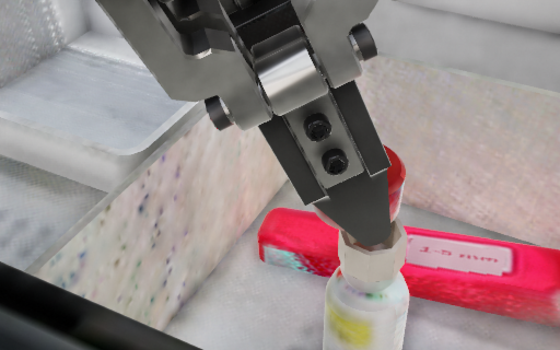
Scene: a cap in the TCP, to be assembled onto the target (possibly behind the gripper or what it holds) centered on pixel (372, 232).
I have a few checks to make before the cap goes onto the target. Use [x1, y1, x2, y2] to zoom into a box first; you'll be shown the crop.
[260, 130, 450, 320]
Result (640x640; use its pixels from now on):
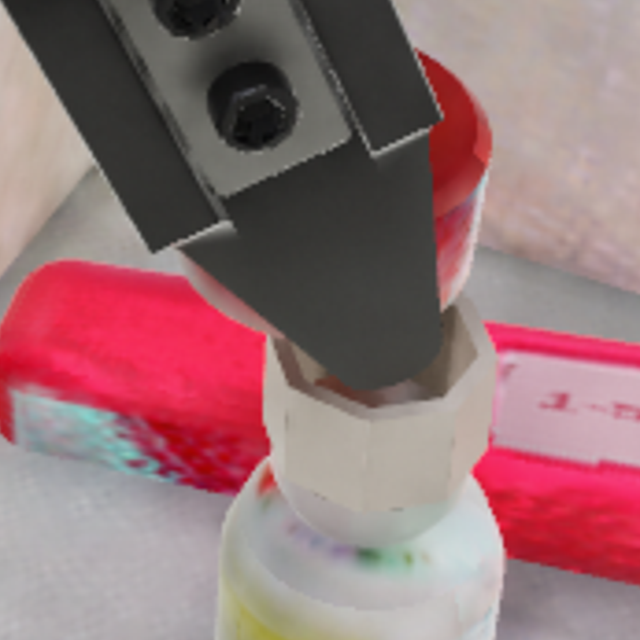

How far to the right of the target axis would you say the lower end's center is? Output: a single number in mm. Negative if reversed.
-5.1

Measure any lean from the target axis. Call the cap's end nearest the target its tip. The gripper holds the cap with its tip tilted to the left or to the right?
The tip is tilted to the left.

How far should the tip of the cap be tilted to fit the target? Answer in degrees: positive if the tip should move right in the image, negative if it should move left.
+1.7°

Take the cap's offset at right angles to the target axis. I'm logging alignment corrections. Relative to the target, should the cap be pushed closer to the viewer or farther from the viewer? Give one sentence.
It should be pushed closer to the viewer.

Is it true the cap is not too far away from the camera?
No

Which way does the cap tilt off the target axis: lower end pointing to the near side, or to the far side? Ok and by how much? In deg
Far side, 4.0 degrees

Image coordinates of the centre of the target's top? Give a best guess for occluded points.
x=380, y=342

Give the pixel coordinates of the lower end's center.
x=321, y=242

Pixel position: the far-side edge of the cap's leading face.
x=330, y=143

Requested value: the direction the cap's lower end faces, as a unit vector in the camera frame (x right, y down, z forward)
[0.00, 0.74, 0.68]

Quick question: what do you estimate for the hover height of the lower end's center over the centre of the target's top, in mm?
7.2 mm

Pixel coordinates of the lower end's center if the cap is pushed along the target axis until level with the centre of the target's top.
x=317, y=312
